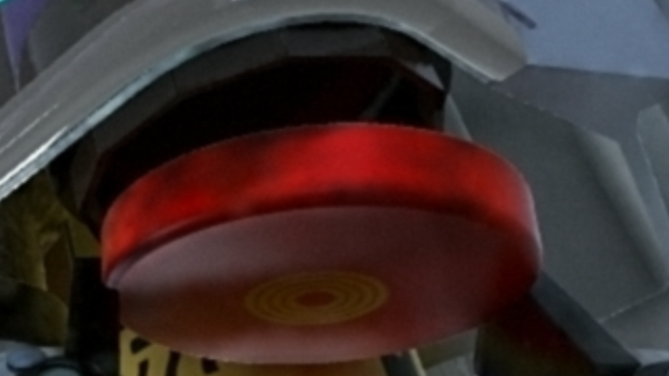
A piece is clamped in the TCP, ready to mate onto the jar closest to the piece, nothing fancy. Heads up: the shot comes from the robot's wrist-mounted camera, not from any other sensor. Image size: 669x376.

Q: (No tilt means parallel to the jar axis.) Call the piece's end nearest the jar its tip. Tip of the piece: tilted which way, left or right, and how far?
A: 12° to the right
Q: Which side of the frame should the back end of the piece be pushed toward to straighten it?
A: Right
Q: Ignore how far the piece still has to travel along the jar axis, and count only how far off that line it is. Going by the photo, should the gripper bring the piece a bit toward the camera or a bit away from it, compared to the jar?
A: A bit toward the camera, 6.9 mm.
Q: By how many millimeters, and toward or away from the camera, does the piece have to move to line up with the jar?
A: 6.9 mm toward the camera.
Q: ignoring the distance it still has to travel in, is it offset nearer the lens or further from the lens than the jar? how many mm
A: further from the lens, 6.9 mm
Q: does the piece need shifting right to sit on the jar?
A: no
